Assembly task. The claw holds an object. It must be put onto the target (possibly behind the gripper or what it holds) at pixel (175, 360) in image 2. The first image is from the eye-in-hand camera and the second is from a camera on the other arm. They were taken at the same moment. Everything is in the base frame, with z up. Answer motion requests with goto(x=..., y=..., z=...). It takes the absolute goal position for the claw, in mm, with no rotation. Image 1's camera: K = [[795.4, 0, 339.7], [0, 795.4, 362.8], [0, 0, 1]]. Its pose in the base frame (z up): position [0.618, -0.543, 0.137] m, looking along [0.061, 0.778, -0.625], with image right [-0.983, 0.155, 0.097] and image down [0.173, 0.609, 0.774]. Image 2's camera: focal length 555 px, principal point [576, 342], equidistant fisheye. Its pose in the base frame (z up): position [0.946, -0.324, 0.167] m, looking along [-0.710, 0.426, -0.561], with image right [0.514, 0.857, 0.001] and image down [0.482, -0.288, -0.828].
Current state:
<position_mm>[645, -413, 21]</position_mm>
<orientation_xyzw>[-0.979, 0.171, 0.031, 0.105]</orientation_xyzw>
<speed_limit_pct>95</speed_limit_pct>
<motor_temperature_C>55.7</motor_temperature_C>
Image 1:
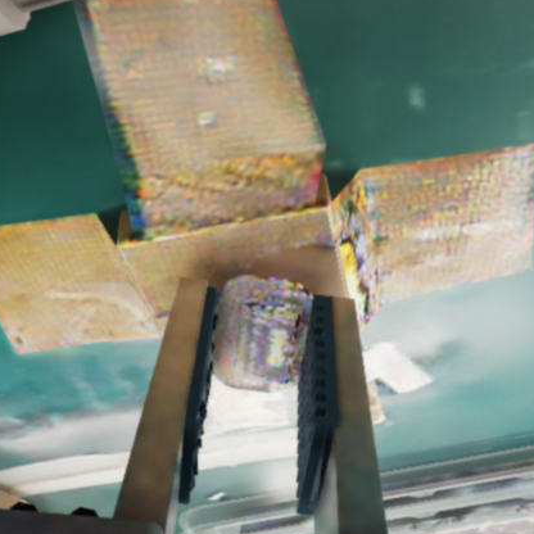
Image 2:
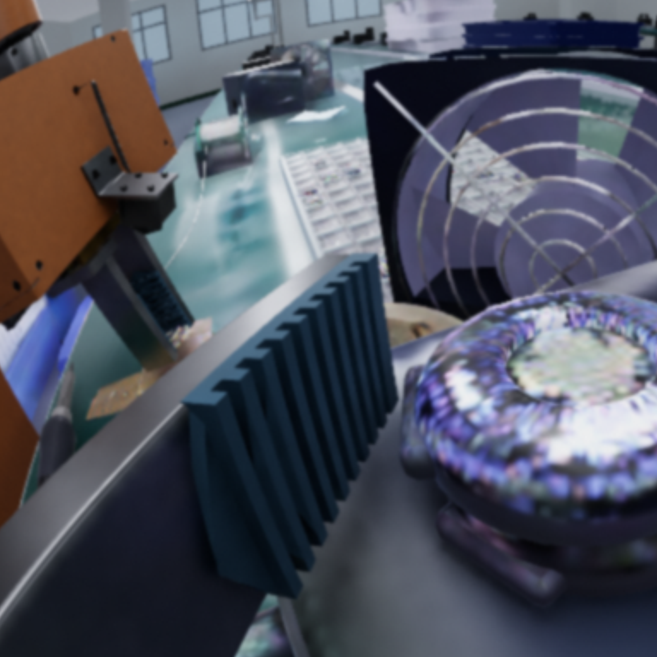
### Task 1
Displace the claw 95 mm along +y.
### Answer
goto(x=645, y=-318, z=21)
